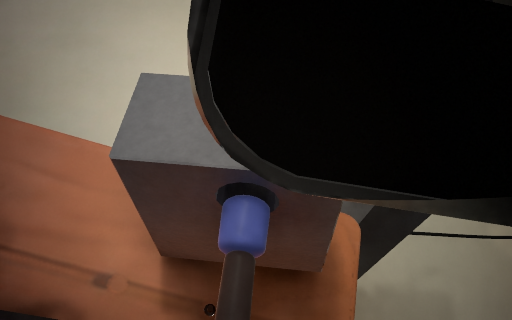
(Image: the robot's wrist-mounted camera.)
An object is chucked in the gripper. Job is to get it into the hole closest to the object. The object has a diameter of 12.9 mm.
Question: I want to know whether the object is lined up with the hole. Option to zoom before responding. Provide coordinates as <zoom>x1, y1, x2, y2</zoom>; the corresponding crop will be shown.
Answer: <zoom>130, 90, 360, 320</zoom>
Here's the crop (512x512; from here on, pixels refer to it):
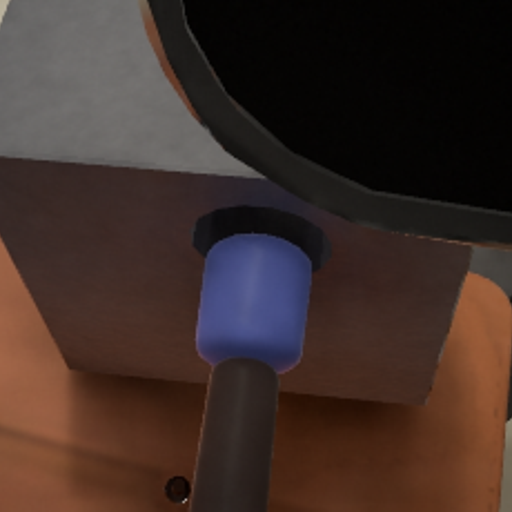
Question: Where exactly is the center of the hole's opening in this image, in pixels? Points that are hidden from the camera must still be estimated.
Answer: [260, 244]
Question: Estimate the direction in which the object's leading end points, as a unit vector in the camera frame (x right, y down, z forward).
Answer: [0.10, -0.86, 0.51]
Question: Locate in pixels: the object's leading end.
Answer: [261, 248]
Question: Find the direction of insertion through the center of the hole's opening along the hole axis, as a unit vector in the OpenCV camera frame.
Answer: [0.11, -0.81, 0.57]
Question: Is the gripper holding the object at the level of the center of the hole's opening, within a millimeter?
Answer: yes
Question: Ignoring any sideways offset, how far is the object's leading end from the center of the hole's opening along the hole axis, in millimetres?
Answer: 0.3 mm
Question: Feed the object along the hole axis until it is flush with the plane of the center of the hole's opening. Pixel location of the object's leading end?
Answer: [261, 246]
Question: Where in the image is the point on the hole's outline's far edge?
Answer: [256, 277]
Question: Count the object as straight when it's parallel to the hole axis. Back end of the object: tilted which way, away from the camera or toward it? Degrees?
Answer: Away from the camera, 4.7°
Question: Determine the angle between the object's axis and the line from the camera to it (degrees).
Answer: 65.5°
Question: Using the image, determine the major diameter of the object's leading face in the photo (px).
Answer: 101 px
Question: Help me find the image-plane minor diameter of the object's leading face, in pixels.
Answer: 42 px
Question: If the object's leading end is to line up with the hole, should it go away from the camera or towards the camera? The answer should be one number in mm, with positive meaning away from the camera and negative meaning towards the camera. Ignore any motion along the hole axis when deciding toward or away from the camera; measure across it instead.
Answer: -0.5
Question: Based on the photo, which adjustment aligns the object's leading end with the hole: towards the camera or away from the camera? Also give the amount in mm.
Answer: towards, 0.5 mm
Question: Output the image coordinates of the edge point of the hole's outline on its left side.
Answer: [189, 234]
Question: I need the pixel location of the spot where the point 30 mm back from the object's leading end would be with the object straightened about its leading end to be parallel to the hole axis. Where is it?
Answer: [225, 498]
